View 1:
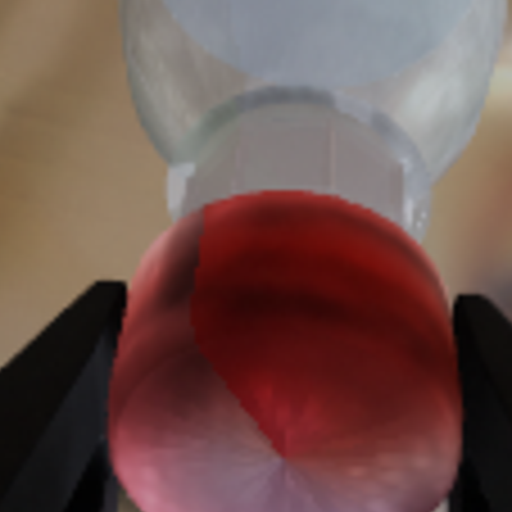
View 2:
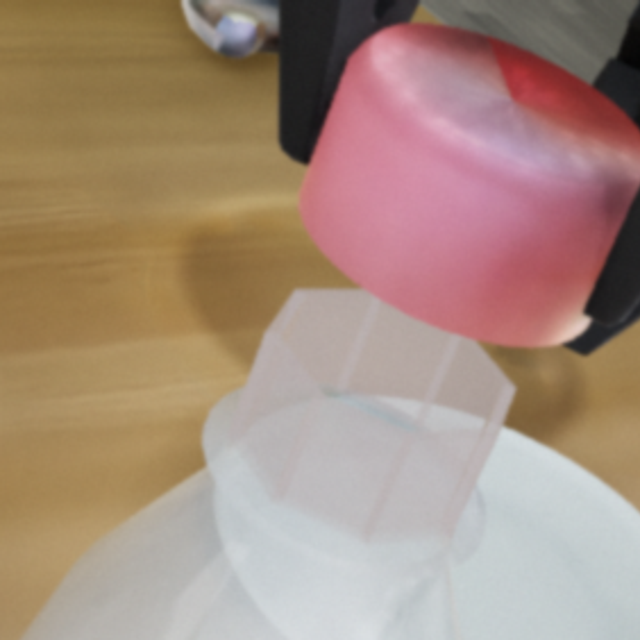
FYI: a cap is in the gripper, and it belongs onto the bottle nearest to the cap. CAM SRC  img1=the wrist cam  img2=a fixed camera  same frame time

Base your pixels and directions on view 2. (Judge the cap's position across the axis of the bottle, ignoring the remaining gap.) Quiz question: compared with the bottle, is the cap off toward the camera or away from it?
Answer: Away from it
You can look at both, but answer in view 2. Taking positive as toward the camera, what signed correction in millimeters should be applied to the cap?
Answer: +4.6 mm
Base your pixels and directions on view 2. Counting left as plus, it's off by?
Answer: -0.8 mm
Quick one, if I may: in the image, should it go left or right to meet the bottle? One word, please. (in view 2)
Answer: left
